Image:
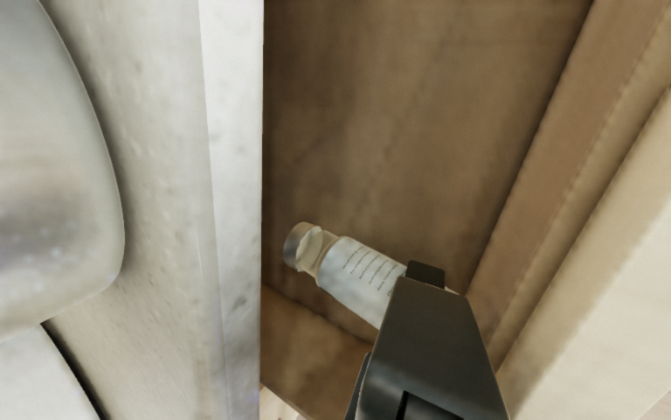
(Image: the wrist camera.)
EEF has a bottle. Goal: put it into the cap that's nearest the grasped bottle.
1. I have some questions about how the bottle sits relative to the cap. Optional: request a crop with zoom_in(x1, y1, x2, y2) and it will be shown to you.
zoom_in(280, 200, 430, 350)
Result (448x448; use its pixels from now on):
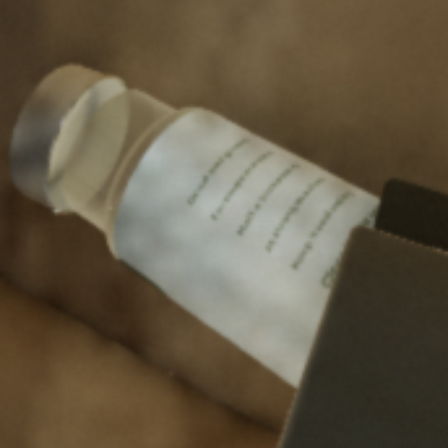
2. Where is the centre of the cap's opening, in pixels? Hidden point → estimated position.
[90, 144]
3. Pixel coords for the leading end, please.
[111, 151]
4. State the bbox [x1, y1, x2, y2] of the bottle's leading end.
[62, 89, 154, 212]
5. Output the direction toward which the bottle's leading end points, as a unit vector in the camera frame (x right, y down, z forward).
[-0.77, -0.35, 0.53]
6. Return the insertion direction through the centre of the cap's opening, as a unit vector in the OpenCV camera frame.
[-0.87, -0.28, 0.41]
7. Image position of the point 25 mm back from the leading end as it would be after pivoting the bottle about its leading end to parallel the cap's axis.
[193, 187]
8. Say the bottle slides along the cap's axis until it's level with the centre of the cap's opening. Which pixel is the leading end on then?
[83, 139]
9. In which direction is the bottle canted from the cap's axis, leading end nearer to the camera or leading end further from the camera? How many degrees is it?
7° further
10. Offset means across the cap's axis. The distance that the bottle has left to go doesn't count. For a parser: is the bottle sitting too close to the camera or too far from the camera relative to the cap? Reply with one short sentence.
It is too close to the camera.
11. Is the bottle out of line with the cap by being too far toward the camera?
Yes
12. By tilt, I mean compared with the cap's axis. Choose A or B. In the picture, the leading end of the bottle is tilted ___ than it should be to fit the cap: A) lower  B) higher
B
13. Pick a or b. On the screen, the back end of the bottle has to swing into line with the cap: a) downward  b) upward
b
